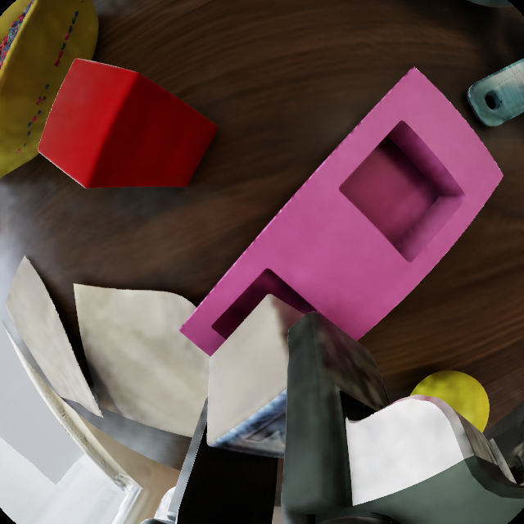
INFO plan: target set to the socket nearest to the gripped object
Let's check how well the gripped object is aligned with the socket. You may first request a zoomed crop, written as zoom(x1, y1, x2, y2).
zoom(150, 210, 390, 450)
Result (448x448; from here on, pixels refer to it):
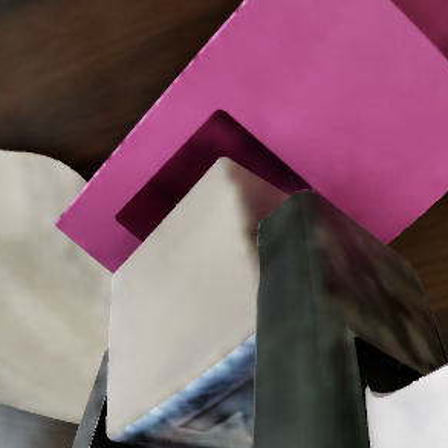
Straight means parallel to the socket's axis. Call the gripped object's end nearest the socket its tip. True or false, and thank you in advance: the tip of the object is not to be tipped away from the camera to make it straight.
False
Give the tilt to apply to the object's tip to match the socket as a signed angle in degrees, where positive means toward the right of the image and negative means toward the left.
+18°
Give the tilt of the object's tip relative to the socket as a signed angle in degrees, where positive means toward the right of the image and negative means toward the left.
-18°
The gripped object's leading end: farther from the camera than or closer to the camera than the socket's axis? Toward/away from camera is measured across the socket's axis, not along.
farther
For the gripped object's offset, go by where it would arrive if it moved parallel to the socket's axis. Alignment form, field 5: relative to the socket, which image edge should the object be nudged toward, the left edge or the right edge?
Left edge
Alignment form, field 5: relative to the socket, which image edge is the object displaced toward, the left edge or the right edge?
Right edge
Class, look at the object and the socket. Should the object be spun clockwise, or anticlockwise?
clockwise
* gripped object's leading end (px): (236, 257)
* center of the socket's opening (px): (231, 224)
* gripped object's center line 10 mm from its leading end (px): (250, 304)
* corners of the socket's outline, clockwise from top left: (218, 104), (356, 225), (240, 316), (113, 218)
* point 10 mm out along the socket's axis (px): (223, 258)
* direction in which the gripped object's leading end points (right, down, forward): [-0.14, -0.39, 0.91]
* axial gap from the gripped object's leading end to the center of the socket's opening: 7.1 mm
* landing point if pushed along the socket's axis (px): (241, 233)
